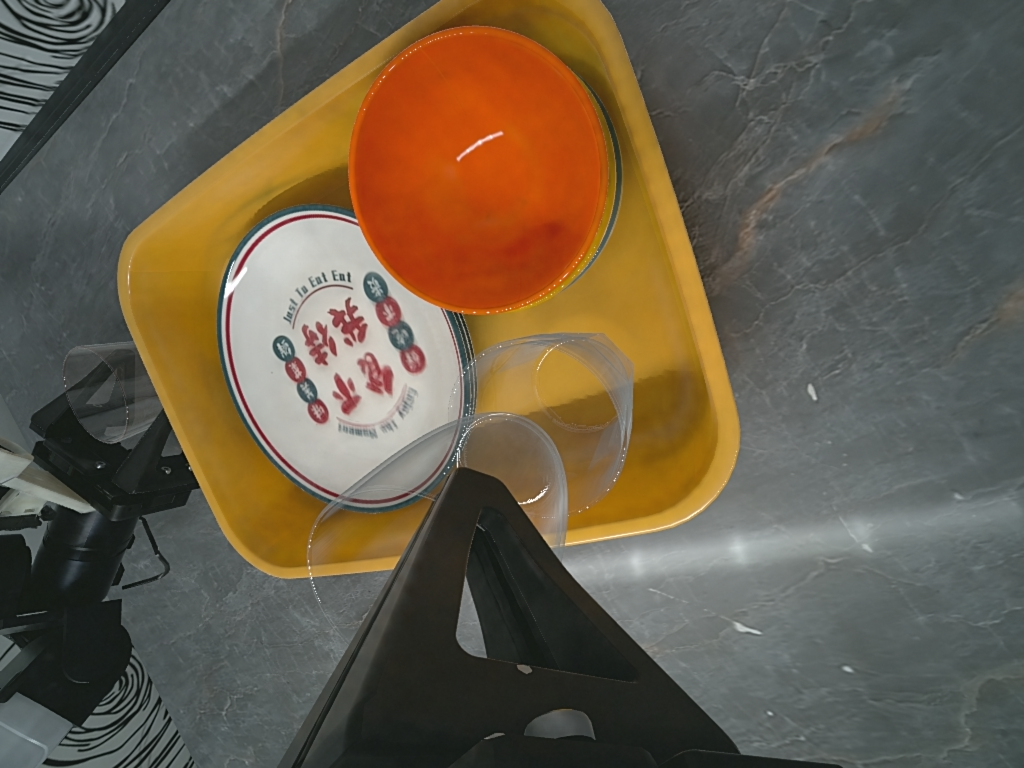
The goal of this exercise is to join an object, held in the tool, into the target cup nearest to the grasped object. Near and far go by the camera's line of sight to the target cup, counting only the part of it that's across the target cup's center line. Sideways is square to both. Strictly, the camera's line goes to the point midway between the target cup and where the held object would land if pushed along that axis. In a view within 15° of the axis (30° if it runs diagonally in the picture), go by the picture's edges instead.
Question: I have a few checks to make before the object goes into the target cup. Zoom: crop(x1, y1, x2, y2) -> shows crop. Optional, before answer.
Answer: crop(340, 270, 720, 650)
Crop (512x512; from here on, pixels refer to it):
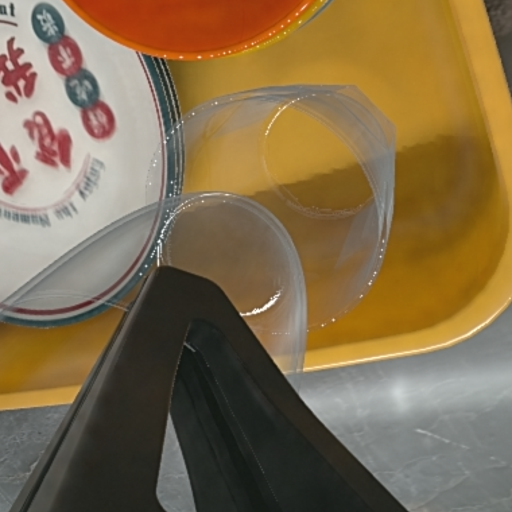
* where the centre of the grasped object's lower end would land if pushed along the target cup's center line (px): (239, 245)
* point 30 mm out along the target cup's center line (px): (220, 255)
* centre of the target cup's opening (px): (257, 219)
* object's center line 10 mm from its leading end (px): (216, 274)

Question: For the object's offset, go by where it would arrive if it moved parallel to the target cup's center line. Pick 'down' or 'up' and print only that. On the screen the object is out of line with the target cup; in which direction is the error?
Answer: down

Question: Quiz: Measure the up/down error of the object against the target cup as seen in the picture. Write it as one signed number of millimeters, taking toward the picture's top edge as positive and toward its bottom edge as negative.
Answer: -2.1 mm
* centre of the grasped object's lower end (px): (226, 258)

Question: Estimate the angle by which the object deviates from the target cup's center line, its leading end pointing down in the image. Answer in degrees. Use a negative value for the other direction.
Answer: -6

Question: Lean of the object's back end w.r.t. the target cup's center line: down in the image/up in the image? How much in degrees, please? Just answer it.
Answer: down, 6 degrees
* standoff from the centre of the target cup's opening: 10.9 mm
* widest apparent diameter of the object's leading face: 148 px
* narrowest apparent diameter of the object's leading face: 123 px

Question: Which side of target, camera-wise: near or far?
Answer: Far.

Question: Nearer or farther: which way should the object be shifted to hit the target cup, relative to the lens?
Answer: Nearer
